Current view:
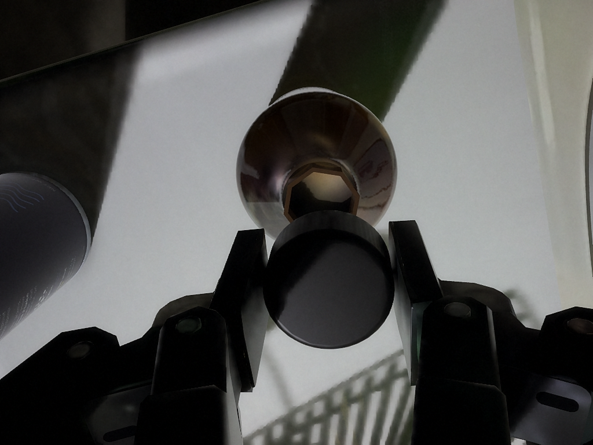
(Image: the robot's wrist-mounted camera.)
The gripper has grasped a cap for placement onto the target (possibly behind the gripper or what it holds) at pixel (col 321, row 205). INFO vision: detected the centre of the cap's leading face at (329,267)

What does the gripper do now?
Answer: Swing the cap's back end 3.7° to the right and 3.1° toward the top of the picture, pivoting on its leading end. Move the cap 6.5 mm toward the top of the picture. Then push it straight on.
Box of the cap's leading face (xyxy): [269, 209, 390, 321]
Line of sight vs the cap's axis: 23.1°
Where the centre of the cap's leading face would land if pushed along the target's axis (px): (323,224)
